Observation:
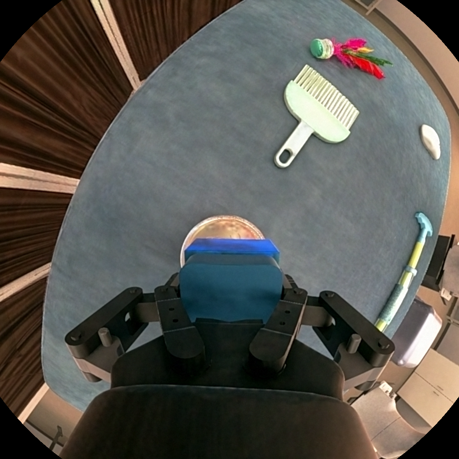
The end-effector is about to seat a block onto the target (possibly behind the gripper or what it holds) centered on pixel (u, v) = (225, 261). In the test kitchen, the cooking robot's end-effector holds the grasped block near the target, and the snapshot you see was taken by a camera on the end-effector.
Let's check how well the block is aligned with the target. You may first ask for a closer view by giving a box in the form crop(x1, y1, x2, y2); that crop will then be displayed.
crop(120, 160, 320, 360)
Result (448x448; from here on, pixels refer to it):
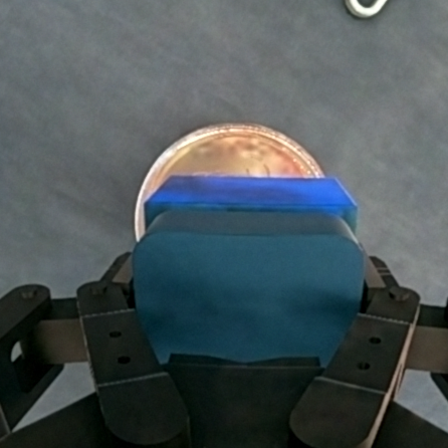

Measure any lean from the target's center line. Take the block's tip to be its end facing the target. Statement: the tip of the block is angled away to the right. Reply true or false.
true

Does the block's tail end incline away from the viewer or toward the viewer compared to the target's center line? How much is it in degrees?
away, 1 degree

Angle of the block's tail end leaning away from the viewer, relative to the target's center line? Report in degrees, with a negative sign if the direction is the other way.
+1

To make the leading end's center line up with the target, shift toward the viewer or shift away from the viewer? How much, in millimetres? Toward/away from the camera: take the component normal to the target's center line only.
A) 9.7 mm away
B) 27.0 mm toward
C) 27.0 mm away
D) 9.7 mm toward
D

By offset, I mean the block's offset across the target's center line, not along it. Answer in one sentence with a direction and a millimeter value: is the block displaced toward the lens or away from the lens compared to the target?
It is displaced 9.7 mm away from the lens.
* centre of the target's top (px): (237, 226)
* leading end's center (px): (251, 256)
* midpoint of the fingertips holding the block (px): (250, 269)
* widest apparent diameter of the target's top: 201 px
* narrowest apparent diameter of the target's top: 192 px
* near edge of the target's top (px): (202, 129)
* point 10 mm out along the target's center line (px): (239, 233)
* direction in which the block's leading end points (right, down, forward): [0.04, -0.16, 0.99]
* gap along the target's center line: 12.2 mm
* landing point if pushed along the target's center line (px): (247, 246)
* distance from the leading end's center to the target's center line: 9.8 mm
